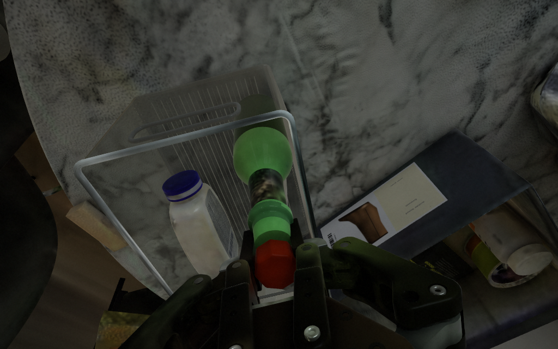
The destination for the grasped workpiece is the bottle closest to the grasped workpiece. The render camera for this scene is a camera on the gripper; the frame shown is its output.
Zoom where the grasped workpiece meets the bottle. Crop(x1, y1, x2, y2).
crop(230, 200, 330, 300)
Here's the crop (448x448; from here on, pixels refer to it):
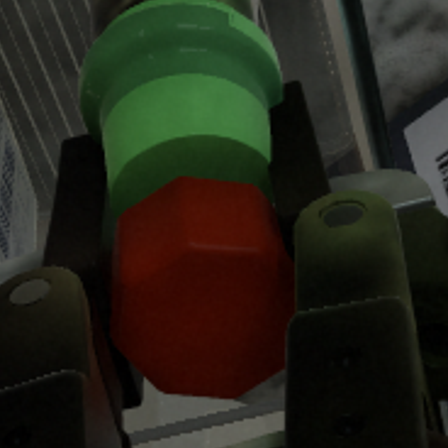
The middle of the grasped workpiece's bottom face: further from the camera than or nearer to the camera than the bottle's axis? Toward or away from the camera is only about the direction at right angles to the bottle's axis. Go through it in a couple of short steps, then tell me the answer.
Leading end at (203, 256), bottle at (194, 195)
Gap along the axis ≈ 6.4 mm
Pushed straight on, it lands at (198, 217)
Its miss has a component of 22.7 px further from the camera
Scale that way ≈ 5.21 px/mm
Offset = 22.7 / 5.21 = 4.4 mm
So: further
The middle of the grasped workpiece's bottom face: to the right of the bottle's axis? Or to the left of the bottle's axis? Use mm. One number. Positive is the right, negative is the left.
+0.2
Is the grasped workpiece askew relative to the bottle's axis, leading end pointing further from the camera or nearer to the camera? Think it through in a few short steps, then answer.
Leading end at (203, 256)
10 mm back along its center line: (209, 307)
If it were straight, that would be at (211, 323)
The difference has a component of 13.3 px nearer to the camera
At about 5.23 px/mm, that's 13.3 / 5.23 = 2.5 mm
Its tail end leans asin(2.5 / 10) = 14° that way, so its leading end points further from the camera
So: further
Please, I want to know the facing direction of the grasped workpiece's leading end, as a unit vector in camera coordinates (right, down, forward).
[-0.08, -0.35, 0.93]
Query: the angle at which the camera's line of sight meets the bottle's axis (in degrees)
48°
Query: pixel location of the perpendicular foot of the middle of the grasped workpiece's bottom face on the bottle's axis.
(199, 234)
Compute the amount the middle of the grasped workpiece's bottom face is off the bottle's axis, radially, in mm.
4.4 mm
